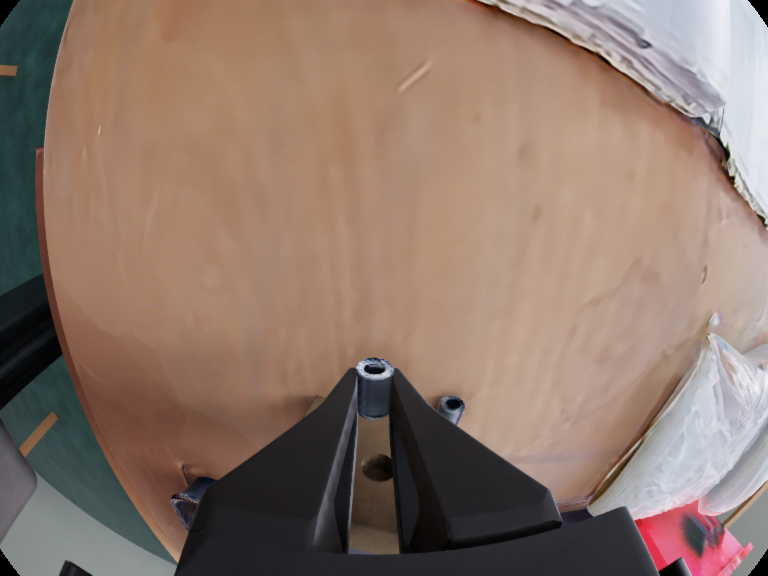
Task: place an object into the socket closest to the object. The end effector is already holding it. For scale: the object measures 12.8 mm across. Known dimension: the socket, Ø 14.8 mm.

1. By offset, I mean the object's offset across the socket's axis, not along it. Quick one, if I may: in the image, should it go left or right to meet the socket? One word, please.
right
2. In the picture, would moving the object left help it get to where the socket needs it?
No
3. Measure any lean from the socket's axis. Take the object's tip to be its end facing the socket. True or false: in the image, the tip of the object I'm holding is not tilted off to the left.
True
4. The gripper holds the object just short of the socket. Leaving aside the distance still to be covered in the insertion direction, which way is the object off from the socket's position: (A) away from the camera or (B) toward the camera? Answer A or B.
A
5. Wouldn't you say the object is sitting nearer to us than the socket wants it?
No
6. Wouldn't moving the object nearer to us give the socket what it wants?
Yes
